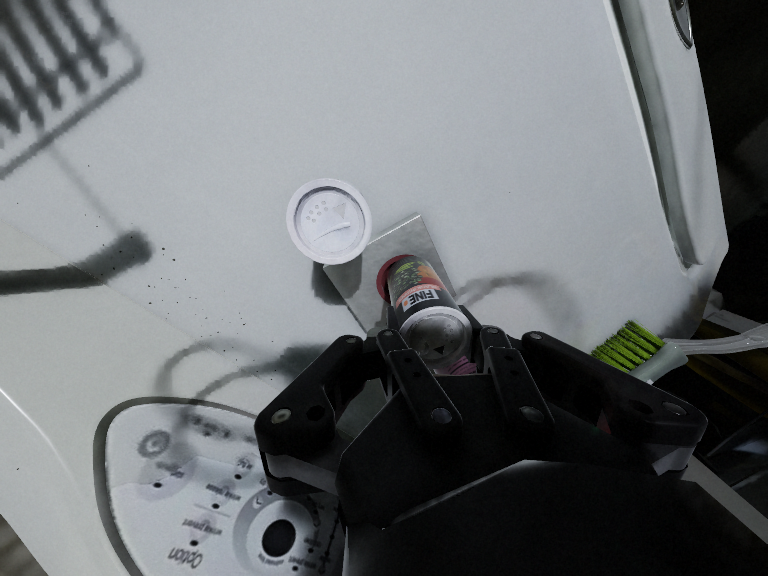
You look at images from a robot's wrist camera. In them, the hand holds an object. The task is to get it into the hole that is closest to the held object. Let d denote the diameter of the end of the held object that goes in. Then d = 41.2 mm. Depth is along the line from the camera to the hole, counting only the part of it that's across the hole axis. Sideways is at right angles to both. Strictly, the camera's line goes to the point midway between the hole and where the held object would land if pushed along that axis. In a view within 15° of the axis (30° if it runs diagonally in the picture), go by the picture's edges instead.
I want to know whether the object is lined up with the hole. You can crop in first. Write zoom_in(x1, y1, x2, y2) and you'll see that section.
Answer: zoom_in(350, 220, 520, 390)
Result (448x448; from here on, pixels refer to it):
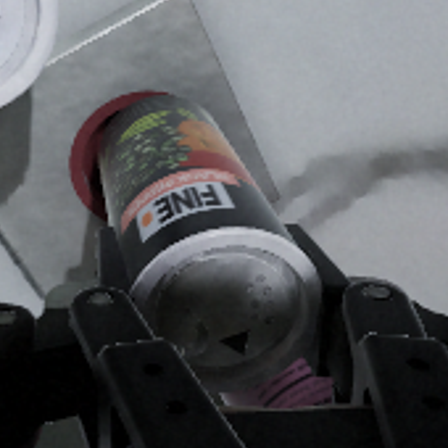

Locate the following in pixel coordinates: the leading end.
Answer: (160, 154)

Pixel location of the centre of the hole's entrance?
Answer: (144, 162)

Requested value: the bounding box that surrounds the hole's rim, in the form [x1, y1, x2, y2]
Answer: [82, 103, 204, 217]

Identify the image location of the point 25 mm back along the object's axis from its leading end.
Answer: (173, 187)

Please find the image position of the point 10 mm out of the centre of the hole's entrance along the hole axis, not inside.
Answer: (149, 175)

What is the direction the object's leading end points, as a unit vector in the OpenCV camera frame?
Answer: [-0.06, -0.43, 0.90]

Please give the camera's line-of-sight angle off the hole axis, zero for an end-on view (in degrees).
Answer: 25

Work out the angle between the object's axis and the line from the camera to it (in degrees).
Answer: 25

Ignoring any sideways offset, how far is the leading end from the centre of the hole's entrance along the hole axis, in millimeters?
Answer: 2.6 mm

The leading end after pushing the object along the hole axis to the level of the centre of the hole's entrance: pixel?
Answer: (158, 151)

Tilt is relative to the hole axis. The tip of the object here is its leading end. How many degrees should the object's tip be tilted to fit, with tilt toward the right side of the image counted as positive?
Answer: -2°

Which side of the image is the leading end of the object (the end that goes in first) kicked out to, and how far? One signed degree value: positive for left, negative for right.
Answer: -2°

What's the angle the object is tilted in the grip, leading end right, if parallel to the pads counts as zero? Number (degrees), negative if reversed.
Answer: -3

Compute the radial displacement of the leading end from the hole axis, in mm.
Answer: 6.4
